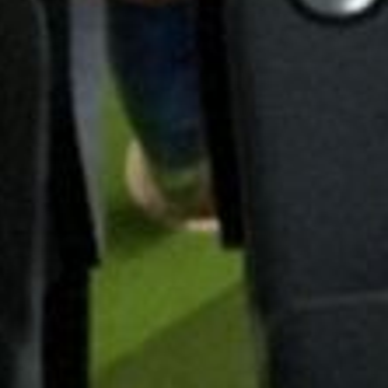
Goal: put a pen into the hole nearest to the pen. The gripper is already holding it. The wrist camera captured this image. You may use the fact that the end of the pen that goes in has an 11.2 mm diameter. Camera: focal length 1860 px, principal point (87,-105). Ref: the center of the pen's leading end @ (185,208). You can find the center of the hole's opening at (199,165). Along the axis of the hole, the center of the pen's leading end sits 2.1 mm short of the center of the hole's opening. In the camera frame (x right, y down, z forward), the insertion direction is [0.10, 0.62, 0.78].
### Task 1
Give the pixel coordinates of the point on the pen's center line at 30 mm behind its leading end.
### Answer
(168,49)
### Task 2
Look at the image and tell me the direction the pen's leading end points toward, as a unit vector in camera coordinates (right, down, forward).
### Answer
[0.09, 0.60, 0.79]
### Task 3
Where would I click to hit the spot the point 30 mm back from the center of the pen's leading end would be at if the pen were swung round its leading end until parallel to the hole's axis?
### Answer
(167,44)
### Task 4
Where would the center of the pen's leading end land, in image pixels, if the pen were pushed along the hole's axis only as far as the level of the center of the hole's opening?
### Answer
(186,218)
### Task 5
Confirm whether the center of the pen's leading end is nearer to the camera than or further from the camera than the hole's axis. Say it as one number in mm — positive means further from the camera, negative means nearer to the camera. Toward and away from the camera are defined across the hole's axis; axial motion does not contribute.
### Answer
-6.0
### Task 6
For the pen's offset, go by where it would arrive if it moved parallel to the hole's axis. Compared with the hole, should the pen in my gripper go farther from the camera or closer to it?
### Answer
It should go farther from the camera.
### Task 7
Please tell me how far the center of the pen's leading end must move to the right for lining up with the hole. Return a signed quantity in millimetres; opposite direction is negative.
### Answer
1.9
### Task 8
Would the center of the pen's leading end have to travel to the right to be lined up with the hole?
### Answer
yes
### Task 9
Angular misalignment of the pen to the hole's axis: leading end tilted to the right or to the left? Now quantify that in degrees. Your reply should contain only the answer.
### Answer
0°
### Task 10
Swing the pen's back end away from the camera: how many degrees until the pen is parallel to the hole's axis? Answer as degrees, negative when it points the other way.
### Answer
1
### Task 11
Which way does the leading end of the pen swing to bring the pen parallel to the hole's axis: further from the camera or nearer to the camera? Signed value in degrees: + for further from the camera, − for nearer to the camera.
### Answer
-1
